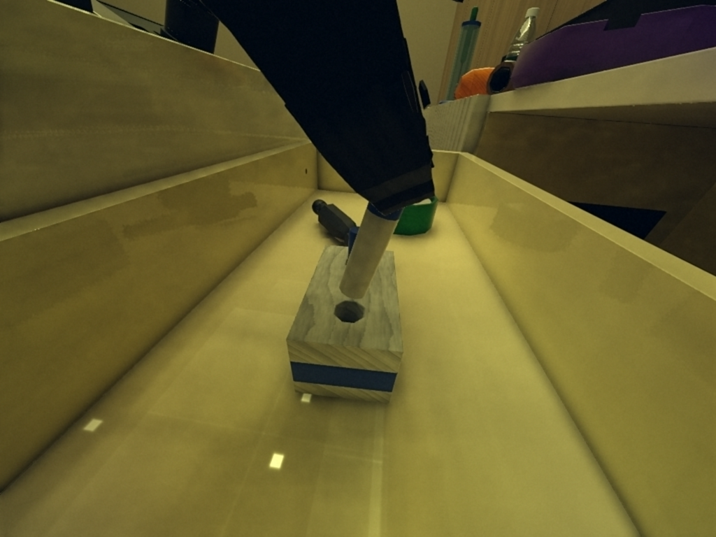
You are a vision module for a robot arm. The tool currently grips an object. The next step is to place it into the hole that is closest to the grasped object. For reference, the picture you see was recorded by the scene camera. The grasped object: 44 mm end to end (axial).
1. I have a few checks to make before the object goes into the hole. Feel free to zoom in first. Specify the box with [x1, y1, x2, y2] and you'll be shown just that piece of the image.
[250, 160, 460, 370]
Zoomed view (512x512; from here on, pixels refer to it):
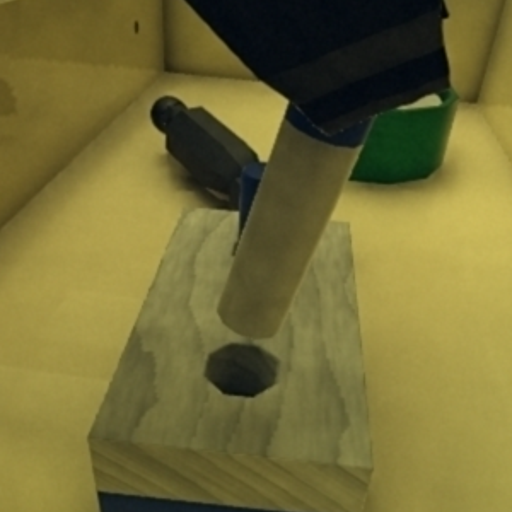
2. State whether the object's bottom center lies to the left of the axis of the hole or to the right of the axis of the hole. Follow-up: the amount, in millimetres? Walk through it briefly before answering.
Bottom at [249, 316], hole at [242, 367]
Gap along the axis ≈ 11.7 mm
Pushed straight in, it lands at [245, 380]
Its miss has a component of 3.5 px to the right
Scale that way ≈ 6.93 px/mm
Offset = 3.5 / 6.93 = 0.5 mm
Answer: Right, 0.5 mm
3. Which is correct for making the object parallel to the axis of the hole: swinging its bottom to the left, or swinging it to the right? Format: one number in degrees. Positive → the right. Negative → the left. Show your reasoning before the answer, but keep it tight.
Bottom at [249, 316]
20 mm back along its center line: [301, 184]
If it were straight, that would be at [257, 176]
The difference has a component of 43.9 px to the right
At about 8.99 px/mm, that's 43.9 / 8.99 = 4.9 mm
Its upper end leans asin(4.9 / 20) = 14° that way, so its bottom points to the left
Answer: 14
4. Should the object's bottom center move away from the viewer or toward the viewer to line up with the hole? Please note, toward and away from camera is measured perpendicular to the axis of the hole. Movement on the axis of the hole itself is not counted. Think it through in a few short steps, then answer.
Bottom at [249, 316], hole at [242, 367]
Gap along the axis ≈ 11.7 mm
Pushed straight in, it lands at [245, 380]
Its miss has a component of 12.8 px toward the viewer
Scale that way ≈ 5.01 px/mm
Offset = 12.8 / 5.01 = 2.6 mm
Answer: Away
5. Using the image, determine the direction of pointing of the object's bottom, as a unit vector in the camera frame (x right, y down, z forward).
[-0.30, 0.79, 0.54]
